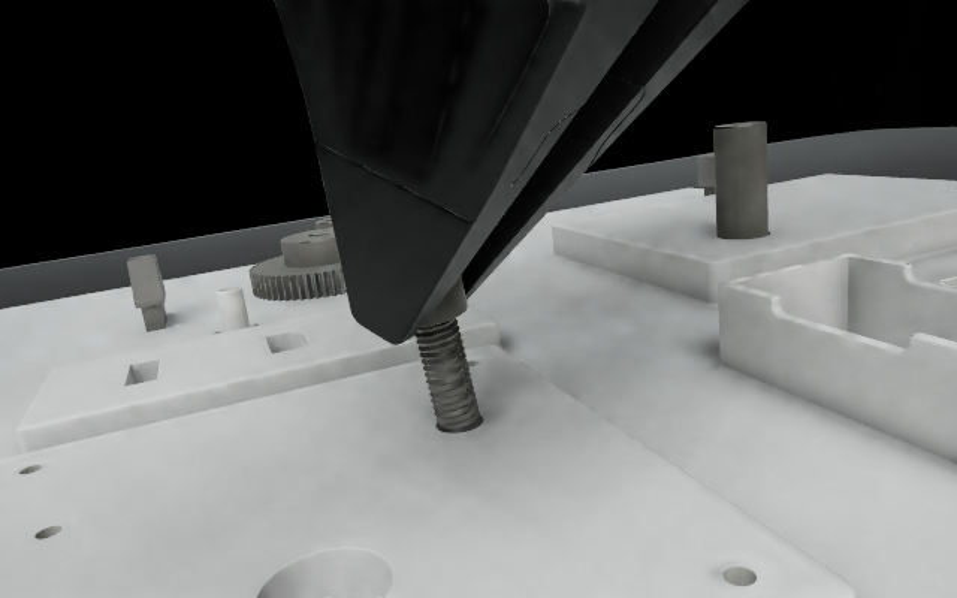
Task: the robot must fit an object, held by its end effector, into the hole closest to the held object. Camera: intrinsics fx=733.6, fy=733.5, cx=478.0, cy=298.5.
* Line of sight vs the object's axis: 67.1°
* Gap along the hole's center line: 1.5 mm
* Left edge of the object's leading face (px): (436,424)

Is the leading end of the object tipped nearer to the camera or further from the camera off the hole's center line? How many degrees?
Nearer, 0.6°
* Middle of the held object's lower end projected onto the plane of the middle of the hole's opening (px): (459,426)

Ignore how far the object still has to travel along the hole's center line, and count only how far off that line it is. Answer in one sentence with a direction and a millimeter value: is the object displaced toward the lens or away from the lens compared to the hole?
It is displaced 2.0 mm toward the lens.

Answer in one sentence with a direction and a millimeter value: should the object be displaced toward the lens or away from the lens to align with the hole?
It should be displaced 2.0 mm away from the lens.
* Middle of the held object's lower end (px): (458,418)
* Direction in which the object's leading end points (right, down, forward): [0.22, 0.95, 0.25]
